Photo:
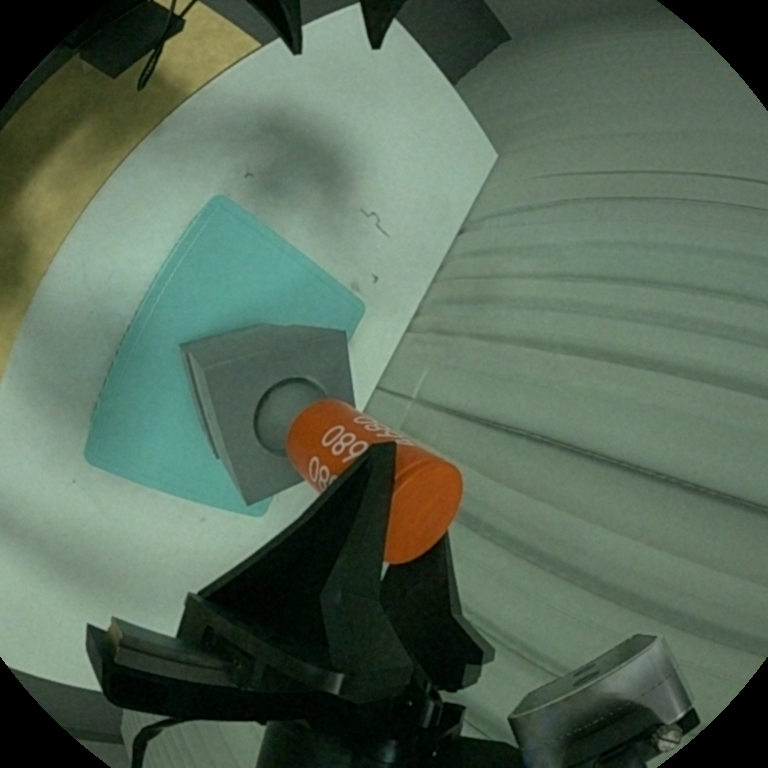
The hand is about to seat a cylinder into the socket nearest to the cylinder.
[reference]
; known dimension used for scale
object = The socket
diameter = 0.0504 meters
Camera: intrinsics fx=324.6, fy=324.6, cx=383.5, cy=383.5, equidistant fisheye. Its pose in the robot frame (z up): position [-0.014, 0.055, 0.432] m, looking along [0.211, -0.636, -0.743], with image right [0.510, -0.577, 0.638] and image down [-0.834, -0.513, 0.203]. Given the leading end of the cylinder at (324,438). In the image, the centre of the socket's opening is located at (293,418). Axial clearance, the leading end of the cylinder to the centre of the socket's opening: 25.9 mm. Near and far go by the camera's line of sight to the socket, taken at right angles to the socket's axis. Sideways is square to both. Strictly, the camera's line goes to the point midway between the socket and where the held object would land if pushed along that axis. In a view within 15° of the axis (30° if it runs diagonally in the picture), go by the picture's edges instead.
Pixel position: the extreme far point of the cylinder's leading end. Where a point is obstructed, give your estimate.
(350,456)
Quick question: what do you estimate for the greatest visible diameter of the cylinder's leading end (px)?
82 px
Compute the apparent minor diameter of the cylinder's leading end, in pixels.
67 px
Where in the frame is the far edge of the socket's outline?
(322,438)
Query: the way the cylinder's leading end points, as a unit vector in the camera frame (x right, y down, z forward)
[-0.60, -0.25, 0.76]
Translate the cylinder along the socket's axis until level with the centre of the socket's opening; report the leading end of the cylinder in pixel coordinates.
(303,424)
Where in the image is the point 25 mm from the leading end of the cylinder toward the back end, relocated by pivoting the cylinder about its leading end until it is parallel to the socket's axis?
(349,455)
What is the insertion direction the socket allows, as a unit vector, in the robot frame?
[0.00, 0.00, -1.00]
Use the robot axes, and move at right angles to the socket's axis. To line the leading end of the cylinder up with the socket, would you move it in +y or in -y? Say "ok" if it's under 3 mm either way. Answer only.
+y
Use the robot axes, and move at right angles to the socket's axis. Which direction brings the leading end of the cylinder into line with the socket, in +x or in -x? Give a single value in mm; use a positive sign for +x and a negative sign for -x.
-0.3
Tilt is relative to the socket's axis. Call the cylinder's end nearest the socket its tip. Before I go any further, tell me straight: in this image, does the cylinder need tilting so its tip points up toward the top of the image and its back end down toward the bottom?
No
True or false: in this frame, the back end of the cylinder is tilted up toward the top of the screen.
False
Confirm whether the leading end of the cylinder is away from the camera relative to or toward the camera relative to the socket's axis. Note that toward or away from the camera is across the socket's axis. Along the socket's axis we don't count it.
Away
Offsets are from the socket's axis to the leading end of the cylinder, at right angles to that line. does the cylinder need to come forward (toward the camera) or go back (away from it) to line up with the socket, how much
forward, 8.1 mm
